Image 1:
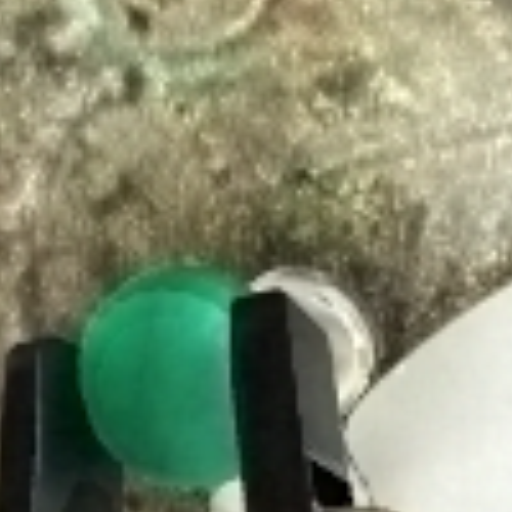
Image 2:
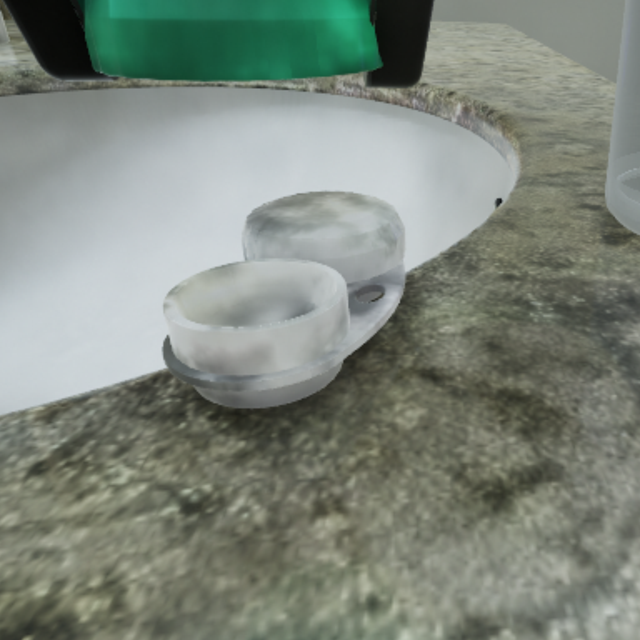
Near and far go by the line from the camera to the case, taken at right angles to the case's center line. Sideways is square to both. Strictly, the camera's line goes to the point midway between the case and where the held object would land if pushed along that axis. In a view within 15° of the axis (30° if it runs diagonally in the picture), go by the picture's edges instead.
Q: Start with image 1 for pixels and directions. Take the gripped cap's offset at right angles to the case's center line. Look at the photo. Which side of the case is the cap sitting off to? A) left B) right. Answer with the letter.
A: A

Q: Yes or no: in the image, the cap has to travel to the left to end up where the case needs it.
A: No

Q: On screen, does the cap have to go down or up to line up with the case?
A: Down

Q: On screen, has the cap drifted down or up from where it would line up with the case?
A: Up

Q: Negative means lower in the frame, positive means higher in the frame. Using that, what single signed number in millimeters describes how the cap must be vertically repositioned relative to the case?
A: -10 mm

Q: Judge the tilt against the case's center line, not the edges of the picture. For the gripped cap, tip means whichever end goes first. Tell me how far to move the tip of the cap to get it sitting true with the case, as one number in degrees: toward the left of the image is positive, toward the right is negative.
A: -2°
